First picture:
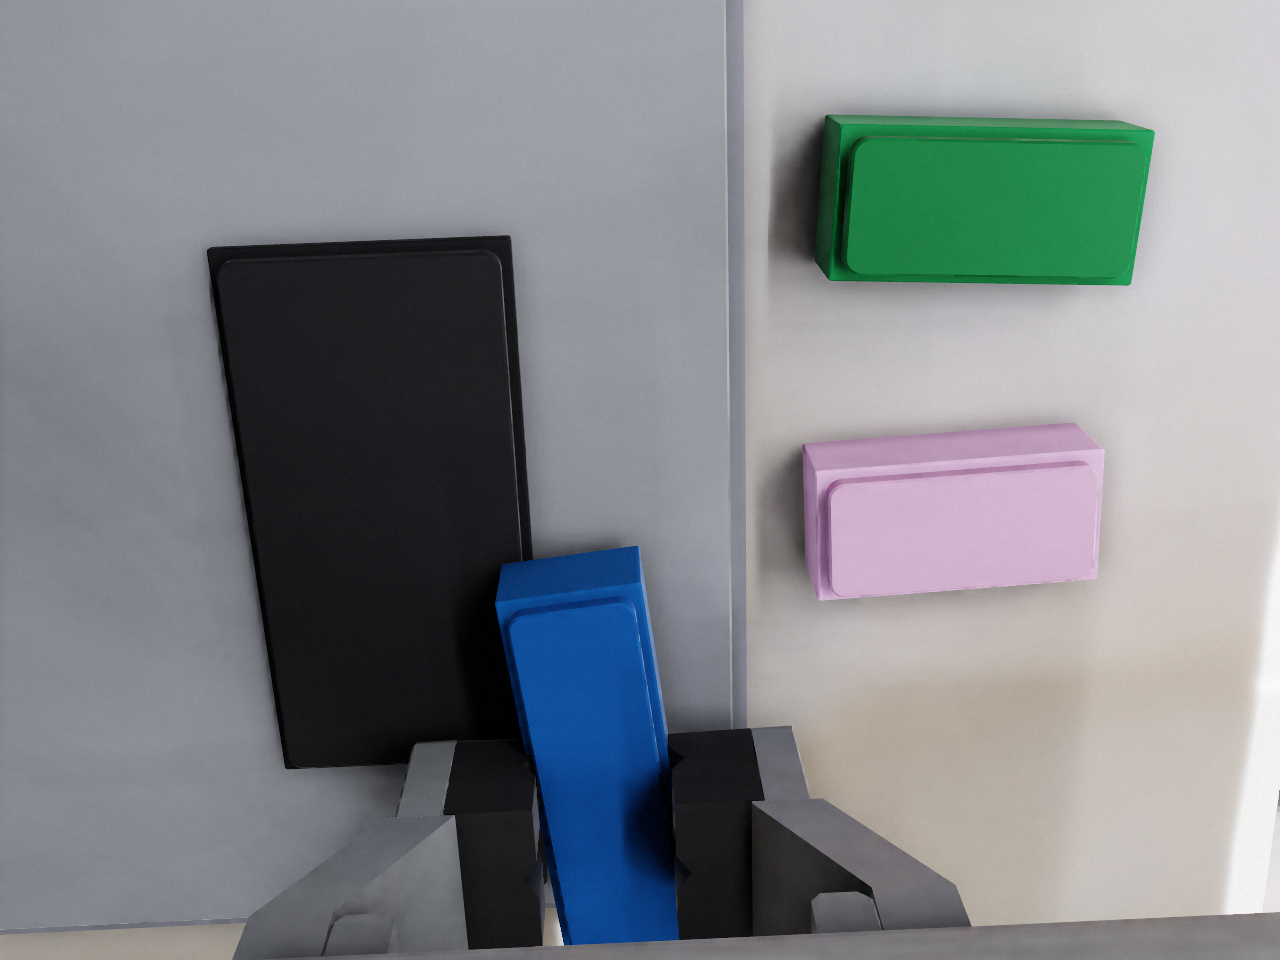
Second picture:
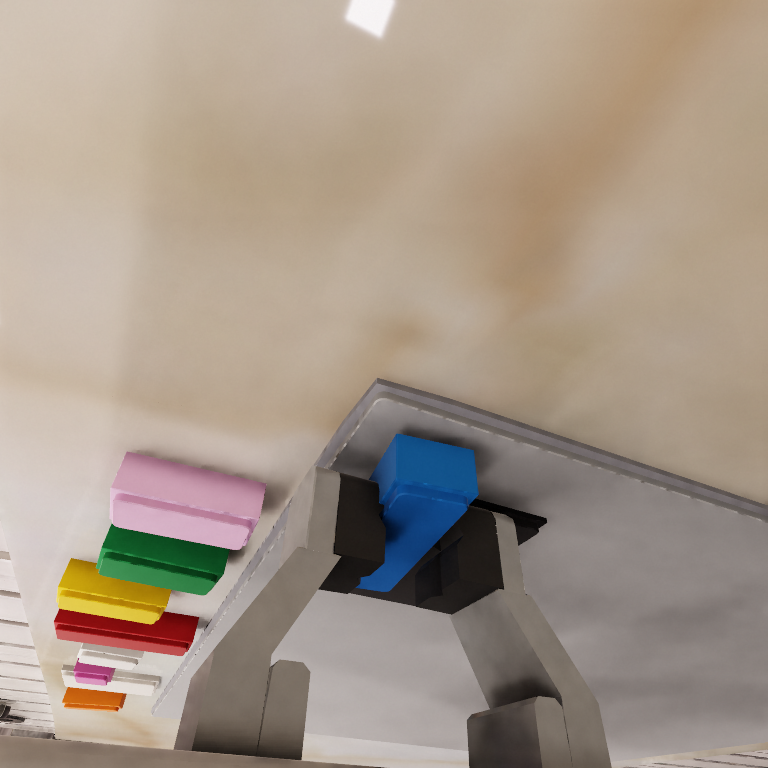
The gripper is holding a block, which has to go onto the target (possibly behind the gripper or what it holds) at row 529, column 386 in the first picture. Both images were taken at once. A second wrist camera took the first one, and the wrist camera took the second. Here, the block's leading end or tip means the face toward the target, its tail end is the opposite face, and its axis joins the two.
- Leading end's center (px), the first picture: [601, 734]
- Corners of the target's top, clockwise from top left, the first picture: [210, 261], [501, 250], [537, 760], [287, 771]
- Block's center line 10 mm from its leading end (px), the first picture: [601, 782]
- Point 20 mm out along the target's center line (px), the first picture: [357, 610]
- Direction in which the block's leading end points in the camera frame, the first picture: [-0.02, -0.37, 0.93]
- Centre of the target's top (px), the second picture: [426, 564]
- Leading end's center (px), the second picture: [394, 501]
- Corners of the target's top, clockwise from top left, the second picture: [334, 590], [432, 501], [543, 531], [421, 608]
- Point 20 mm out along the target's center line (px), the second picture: [427, 644]
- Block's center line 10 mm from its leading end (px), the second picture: [393, 543]
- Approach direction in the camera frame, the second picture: [0.03, -0.75, 0.66]
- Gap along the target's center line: 0.3 mm
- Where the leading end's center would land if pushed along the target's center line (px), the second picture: [394, 499]
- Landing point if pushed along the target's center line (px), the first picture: [601, 733]
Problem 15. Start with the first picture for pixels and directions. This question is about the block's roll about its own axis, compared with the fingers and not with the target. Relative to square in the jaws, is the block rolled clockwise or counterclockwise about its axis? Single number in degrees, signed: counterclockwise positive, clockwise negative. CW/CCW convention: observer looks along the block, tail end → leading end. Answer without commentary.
6
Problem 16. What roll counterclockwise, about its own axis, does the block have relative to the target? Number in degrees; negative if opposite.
6
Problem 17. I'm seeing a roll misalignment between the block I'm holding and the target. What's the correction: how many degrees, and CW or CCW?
6° CW
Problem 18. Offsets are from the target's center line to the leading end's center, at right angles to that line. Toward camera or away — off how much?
22.7 mm away from the camera.
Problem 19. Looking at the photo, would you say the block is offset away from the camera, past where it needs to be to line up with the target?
Yes
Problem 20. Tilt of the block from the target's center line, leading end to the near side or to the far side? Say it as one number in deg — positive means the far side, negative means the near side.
0
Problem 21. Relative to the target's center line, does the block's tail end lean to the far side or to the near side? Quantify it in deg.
0 degrees
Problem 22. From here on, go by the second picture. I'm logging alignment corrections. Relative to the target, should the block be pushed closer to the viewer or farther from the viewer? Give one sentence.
It should be pushed farther from the viewer.
